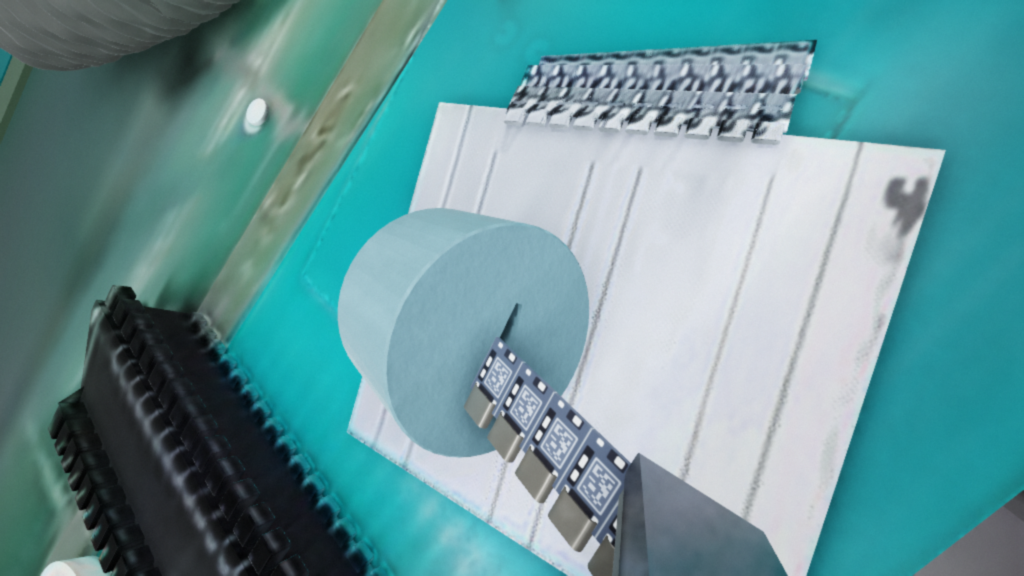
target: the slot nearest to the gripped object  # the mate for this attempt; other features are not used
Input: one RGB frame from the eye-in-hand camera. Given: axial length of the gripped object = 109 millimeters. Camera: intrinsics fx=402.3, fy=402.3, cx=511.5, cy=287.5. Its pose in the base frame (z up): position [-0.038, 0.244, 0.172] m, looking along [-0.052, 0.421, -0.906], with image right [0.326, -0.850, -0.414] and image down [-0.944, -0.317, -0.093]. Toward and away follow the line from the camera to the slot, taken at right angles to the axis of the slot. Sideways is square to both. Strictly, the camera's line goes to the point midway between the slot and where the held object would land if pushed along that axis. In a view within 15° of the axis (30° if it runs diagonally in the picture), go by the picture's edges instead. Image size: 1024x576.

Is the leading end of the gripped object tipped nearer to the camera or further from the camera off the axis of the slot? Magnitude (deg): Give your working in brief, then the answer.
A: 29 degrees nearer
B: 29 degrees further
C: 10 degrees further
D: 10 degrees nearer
If it were straight, the gripped object would be seen about 42° from end-on
It's seen about 52° from end-on
Its back end leans 52 - 42 = 10° further from the camera, so its leading end points nearer to the camera
Answer: D
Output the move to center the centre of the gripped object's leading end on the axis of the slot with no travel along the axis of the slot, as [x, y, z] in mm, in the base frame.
[6.3, -3.4, -7.1]
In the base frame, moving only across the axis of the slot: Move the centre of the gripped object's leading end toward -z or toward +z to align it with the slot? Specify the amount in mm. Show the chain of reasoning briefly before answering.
Move toward the bottom of the picture ≈ -8.6 mm, along [-0.94, 0.15, 0.31]
Move further from the camera ≈ 5.2 mm, along [-0.34, -0.40, -0.85]
z: -8.6 × 0.31 + 5.2 × -0.85 = -7.1 mm
Answer: -z, 7.1 mm
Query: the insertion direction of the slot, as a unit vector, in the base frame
[0.00, 0.90, -0.43]
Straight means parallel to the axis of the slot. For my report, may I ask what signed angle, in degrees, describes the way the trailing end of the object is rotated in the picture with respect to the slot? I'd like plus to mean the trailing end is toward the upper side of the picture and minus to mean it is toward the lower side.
-8°
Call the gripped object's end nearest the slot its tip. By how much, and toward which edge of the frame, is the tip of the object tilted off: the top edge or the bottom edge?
8° toward the top edge
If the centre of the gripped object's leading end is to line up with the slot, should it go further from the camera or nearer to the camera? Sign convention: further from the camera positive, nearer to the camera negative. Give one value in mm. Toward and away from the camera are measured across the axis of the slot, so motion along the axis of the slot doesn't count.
+5.2
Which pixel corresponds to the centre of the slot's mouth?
(504, 345)
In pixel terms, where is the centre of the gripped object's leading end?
(480, 369)
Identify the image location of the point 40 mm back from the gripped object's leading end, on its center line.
(597, 497)
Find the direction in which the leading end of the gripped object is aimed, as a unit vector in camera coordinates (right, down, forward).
[-0.59, -0.44, 0.68]
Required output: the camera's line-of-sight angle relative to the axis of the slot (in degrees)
43 degrees
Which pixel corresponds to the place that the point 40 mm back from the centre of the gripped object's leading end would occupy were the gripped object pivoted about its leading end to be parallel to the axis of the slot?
(602, 462)
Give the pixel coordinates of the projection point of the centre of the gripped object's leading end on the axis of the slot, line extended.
(511, 350)
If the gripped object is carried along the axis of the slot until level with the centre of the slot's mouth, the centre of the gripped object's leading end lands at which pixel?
(473, 365)
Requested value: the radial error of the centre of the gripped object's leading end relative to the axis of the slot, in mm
10.0 mm
